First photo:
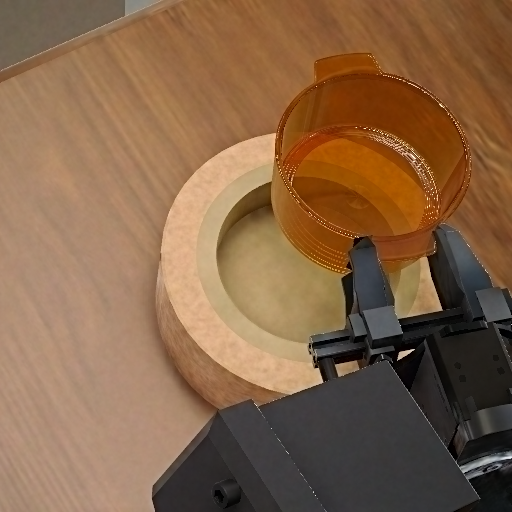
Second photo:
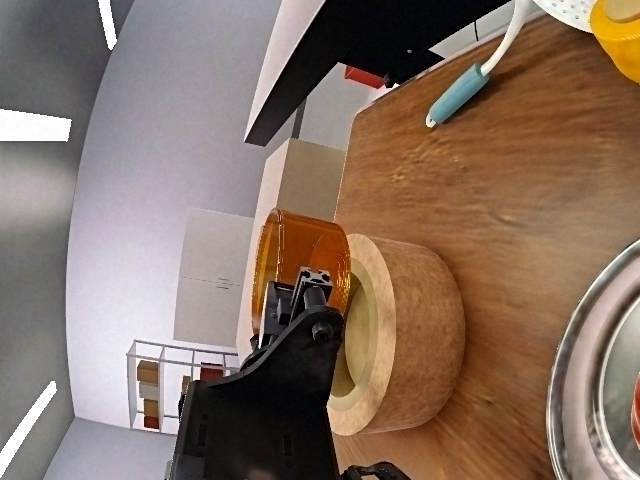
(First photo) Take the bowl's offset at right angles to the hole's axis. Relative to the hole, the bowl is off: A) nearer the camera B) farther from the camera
B
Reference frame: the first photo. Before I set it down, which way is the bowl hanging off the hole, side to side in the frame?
Right
